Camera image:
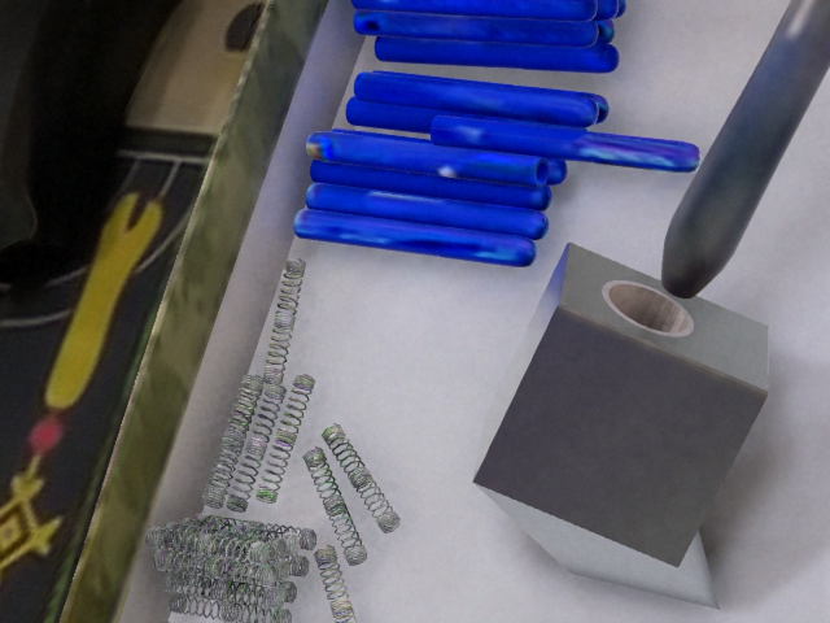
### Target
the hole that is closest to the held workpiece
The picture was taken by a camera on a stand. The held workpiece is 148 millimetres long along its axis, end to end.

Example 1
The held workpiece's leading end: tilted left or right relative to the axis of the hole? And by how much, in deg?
0°
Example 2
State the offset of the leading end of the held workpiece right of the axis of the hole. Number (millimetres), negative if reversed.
3.1
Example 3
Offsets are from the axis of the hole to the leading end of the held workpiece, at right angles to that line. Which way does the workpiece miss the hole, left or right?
right
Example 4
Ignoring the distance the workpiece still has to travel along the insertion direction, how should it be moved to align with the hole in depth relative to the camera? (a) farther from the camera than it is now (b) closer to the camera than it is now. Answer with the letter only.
b
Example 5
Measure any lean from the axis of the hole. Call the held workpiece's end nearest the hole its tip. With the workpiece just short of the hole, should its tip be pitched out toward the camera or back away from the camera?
Out toward the camera
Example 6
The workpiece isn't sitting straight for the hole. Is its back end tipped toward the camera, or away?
Toward
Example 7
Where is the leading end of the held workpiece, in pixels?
[676, 291]
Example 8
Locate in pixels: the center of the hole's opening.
[648, 308]
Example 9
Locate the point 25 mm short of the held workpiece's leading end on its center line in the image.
[734, 176]
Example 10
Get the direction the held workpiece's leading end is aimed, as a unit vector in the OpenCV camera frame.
[-0.38, 0.81, 0.45]
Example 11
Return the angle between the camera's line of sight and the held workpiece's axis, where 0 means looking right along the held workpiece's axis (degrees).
66
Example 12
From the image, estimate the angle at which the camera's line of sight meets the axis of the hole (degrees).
67
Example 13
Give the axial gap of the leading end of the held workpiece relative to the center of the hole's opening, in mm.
3.5
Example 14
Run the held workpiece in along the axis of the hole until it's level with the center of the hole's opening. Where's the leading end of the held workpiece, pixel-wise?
[667, 307]
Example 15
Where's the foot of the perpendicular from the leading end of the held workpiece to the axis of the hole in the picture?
[656, 291]
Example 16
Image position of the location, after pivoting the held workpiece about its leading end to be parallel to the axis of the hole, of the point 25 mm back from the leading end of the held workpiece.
[733, 175]
